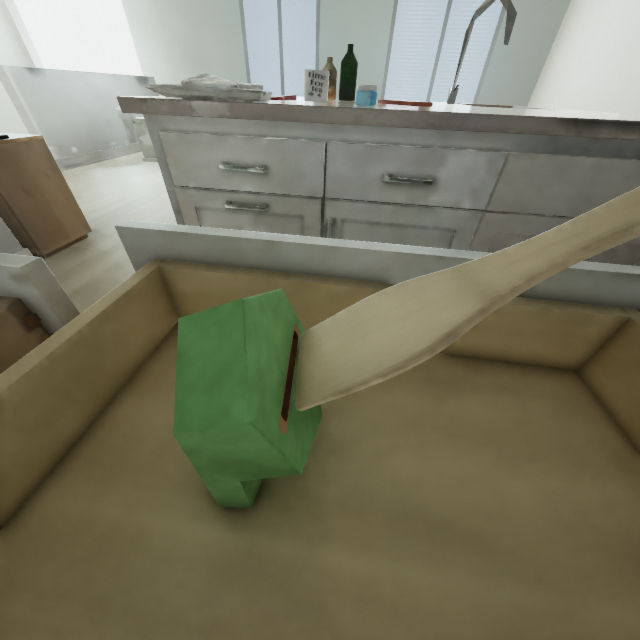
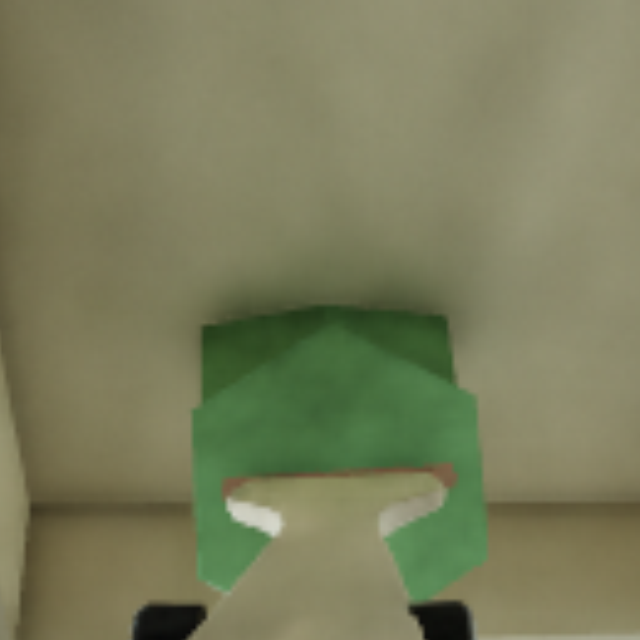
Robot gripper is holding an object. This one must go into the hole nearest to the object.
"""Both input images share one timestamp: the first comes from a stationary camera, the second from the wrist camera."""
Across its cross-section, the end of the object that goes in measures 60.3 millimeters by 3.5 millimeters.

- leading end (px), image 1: (298, 368)
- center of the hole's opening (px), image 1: (291, 369)
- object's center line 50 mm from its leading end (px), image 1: (375, 333)
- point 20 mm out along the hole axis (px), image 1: (322, 362)
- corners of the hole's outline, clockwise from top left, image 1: (294, 329), (298, 336), (286, 423), (280, 416)
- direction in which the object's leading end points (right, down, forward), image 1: [-0.84, 0.43, 0.32]
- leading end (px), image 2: (339, 480)
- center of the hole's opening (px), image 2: (340, 483)
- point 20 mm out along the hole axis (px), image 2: (342, 474)
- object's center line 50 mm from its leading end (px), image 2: (337, 493)
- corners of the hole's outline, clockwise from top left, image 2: (242, 478), (435, 466), (437, 487), (243, 500)
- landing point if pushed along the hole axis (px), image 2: (339, 482)
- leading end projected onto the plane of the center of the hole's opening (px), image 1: (291, 369)
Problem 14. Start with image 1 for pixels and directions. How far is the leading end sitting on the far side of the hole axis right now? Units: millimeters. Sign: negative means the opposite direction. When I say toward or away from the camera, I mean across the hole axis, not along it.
0.4
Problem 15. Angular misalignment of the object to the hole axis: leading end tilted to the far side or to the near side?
far side
